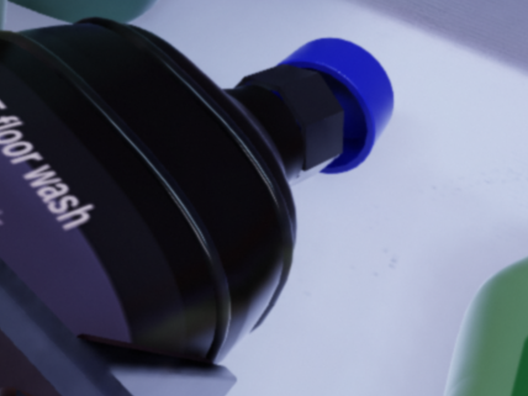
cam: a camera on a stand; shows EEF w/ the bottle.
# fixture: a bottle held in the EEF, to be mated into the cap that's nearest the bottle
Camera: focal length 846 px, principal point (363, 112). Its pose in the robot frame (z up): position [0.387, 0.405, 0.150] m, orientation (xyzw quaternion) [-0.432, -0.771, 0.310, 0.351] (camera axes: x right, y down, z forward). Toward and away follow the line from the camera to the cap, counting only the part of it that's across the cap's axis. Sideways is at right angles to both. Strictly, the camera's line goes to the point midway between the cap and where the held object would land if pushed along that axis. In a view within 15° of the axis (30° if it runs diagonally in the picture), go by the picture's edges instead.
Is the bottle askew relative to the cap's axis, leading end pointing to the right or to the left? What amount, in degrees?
17 degrees right
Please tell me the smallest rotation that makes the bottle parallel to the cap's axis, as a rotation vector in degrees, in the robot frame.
[0, 6, 16]
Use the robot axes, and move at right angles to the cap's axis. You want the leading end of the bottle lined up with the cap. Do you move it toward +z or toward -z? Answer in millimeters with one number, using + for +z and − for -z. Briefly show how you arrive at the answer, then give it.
Move to the right ≈ 2.4 mm, along [-0.01, 0.94, -0.35]
Move away from the viewer ≈ 5.3 mm, along [-0.03, -0.35, -0.94]
z: 2.4 × -0.35 + 5.3 × -0.94 = -5.8 mm
Answer: -5.8
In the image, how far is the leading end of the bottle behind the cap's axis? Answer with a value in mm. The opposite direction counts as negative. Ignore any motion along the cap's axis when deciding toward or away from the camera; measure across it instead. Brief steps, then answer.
Leading end at (300, 118), cap at (314, 119)
Gap along the axis ≈ 9.5 mm
Pushed straight in, it lands at (318, 100)
Its miss has a component of 16.3 px toward the viewer
Scale that way ≈ 3.11 px/mm
Offset = 16.3 / 3.11 = 5.2 mm
Answer: -5.2
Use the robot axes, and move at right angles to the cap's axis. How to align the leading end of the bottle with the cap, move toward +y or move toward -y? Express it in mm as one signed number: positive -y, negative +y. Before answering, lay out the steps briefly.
Move to the right ≈ 2.4 mm, along [-0.01, 0.94, -0.35]
Move away from the viewer ≈ 5.3 mm, along [-0.03, -0.35, -0.94]
y: 2.4 × 0.94 + 5.3 × -0.35 = 0.4 mm
Answer: -0.4
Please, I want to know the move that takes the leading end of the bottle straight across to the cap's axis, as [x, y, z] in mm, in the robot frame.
[-0.2, 0.4, -5.8]
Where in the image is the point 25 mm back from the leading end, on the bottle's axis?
(225, 149)
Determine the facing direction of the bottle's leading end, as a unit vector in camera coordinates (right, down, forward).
[0.59, -0.26, 0.77]
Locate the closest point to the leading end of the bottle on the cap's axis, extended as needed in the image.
(296, 137)
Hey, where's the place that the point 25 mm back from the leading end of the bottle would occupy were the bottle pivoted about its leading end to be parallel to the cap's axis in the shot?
(248, 174)
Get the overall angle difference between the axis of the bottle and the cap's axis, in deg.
17
